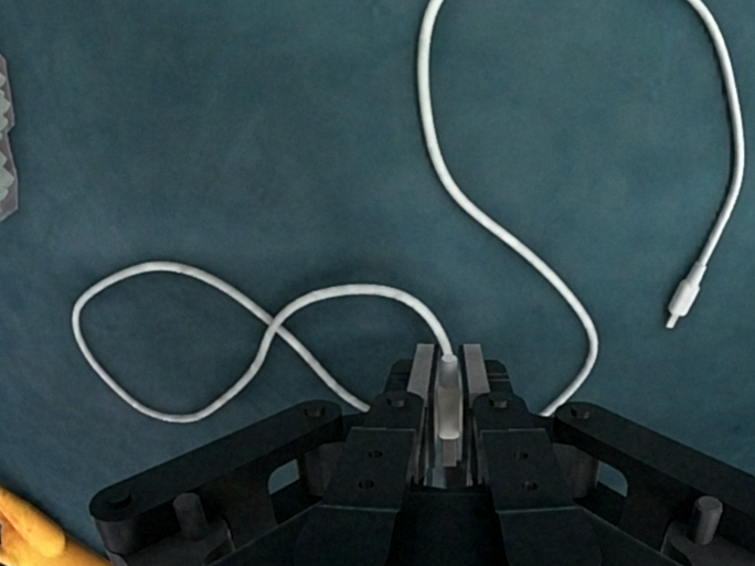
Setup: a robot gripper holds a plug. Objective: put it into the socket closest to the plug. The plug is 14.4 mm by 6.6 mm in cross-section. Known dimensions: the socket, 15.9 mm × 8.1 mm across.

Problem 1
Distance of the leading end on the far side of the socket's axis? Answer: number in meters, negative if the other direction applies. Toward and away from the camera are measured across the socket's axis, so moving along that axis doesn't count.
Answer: 0.0001
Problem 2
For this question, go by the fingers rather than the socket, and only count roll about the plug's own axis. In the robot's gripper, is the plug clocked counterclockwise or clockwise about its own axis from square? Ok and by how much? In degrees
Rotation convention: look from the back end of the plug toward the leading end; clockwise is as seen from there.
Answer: 2 degrees counterclockwise
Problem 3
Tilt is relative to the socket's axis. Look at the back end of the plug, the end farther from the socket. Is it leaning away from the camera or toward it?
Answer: Away
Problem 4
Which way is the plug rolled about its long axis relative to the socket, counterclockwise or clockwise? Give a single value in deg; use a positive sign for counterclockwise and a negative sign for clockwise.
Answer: 0
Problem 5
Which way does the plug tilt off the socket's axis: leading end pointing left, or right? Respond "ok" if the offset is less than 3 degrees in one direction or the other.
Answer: ok
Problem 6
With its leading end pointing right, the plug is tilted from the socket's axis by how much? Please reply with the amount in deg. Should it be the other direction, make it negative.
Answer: -1
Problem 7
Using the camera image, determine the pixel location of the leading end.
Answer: (448, 452)
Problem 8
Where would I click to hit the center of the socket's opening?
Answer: (456, 479)
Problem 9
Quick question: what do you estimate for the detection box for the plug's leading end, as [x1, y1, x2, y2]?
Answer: [441, 439, 456, 466]
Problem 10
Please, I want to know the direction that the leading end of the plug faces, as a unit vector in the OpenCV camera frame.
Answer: [-0.01, 0.89, 0.46]
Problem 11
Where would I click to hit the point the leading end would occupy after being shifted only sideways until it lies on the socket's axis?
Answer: (456, 453)
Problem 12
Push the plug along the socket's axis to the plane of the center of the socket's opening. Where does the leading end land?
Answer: (449, 479)
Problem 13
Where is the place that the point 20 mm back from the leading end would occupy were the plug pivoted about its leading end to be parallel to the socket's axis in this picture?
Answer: (447, 409)
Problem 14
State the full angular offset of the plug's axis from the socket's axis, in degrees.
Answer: 6
